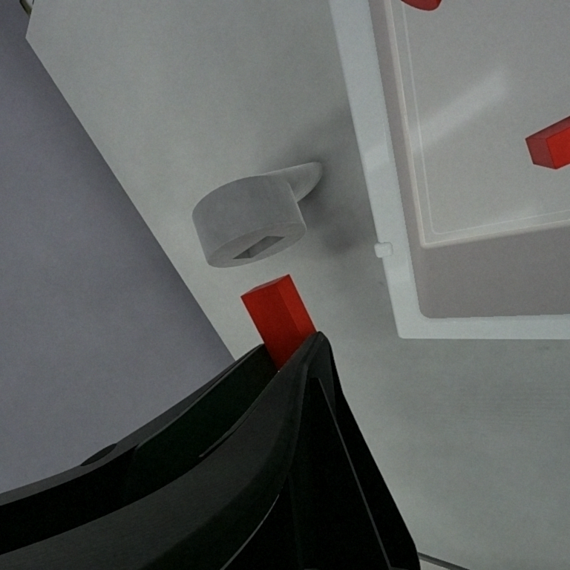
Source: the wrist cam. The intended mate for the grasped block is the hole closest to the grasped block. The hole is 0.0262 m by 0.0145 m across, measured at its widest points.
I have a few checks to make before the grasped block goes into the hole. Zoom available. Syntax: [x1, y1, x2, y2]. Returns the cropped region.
[190, 200, 410, 420]
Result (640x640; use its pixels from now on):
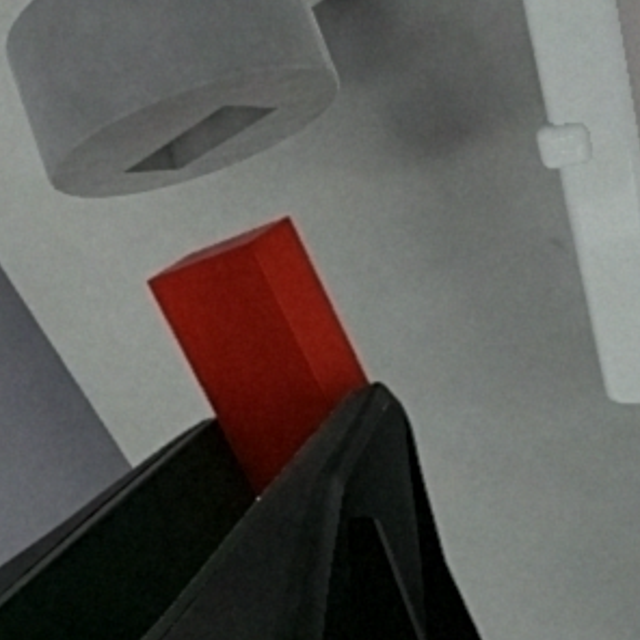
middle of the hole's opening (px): (199, 141)
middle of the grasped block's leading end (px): (216, 248)
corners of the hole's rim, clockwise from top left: (122, 173), (223, 105), (279, 107), (179, 169)
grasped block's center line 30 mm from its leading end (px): (291, 400)
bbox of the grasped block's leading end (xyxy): [144, 214, 290, 281]
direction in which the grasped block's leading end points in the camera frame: [-0.43, -0.89, -0.14]
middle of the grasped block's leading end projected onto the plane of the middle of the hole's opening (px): (179, 148)
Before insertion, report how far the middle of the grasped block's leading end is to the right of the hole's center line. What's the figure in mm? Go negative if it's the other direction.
-3.7
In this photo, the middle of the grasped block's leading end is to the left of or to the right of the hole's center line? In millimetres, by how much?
left, 3.7 mm
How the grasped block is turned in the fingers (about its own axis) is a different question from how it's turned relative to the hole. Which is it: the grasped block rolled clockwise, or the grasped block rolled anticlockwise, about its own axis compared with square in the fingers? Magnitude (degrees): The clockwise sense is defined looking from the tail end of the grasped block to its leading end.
anticlockwise, 10°
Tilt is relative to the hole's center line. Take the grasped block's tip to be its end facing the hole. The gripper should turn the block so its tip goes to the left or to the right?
So the tip goes to the right.
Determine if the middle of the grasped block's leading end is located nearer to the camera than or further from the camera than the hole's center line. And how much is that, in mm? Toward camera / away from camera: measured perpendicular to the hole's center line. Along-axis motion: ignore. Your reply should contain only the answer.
further, 0.3 mm
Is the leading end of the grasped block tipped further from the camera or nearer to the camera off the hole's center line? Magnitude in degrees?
nearer, 14°
